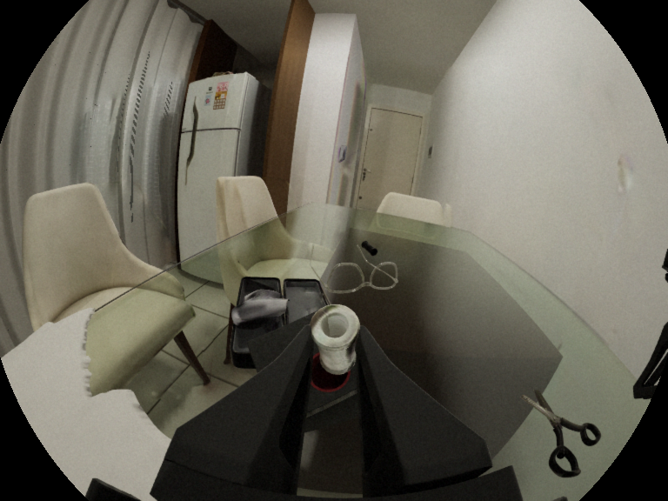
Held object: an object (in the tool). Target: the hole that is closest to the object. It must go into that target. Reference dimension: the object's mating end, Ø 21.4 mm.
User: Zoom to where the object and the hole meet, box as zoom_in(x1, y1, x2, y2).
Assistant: zoom_in(280, 290, 400, 410)
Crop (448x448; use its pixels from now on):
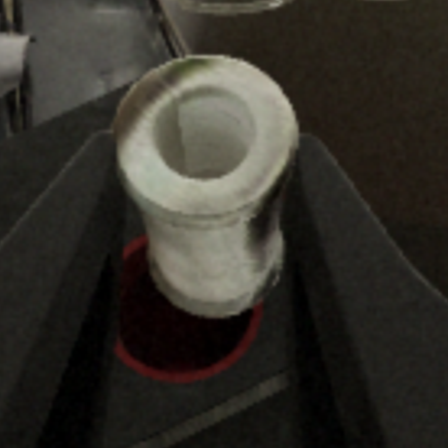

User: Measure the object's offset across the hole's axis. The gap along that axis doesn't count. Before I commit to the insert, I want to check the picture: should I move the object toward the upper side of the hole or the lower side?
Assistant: Move it toward the lower side in the picture.

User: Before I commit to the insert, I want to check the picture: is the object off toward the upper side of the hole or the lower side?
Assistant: It's off toward the upper side in the picture.

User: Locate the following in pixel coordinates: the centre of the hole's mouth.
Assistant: (179, 302)

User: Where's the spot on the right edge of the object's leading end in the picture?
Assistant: (283, 253)

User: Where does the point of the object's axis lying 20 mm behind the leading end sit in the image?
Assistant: (210, 217)

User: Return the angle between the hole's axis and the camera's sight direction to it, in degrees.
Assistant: 13

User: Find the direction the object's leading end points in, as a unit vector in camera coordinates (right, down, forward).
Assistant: [0.05, 0.66, 0.75]

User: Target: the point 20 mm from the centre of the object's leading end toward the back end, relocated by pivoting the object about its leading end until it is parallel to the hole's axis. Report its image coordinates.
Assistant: (210, 219)

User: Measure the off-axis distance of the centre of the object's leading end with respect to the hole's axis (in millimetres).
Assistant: 8
